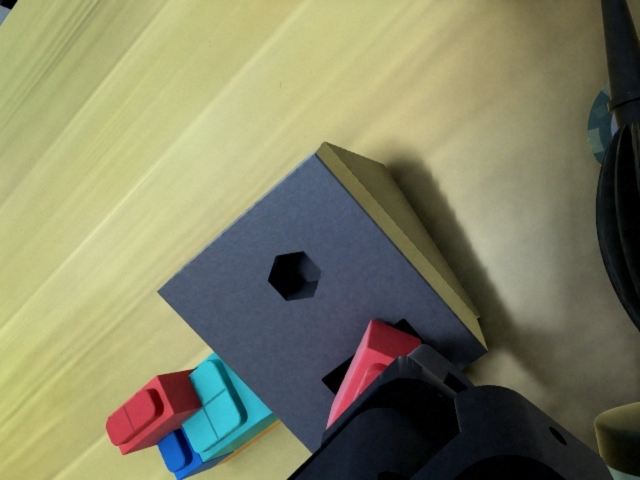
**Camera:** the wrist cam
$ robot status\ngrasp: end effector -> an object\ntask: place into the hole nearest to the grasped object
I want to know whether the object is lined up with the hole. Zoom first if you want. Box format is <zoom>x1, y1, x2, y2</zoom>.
<zoom>310, 260, 520, 470</zoom>
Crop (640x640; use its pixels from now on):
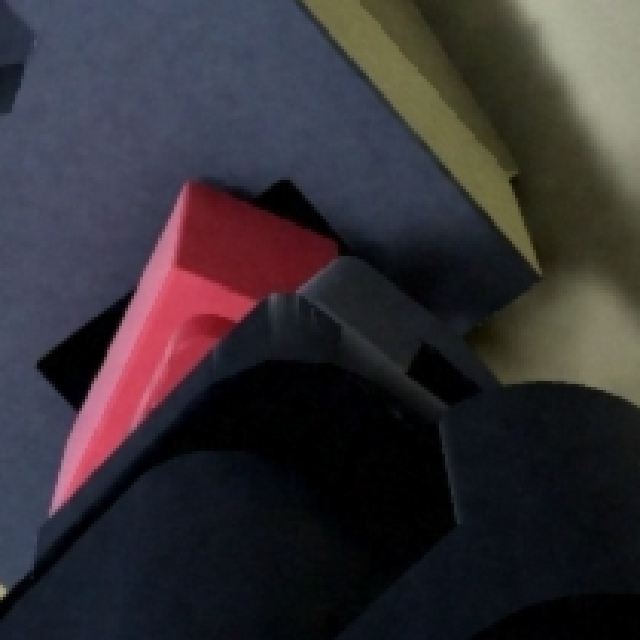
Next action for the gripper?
Swing the object's tail end 3° right, pivoting on its leading end. Roll it 27° clockwise, as seen from its tail end. Move the object 1.0 mm right. Then push it straight in.
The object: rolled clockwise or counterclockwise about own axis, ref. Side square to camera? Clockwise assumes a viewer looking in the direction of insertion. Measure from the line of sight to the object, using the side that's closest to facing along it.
Clockwise
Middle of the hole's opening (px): x=210, y=331
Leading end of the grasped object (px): x=199, y=345
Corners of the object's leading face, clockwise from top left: x=188, y=177, x=340, y=242, x=209, y=505, x=65, y=443
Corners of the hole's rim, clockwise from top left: x=32, y=364, x=285, y=175, x=394, y=298, x=139, y=479
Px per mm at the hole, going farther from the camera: 9.2
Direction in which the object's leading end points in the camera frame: [0.15, -0.26, 0.95]
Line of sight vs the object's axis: 28°
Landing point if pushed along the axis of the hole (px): x=199, y=335
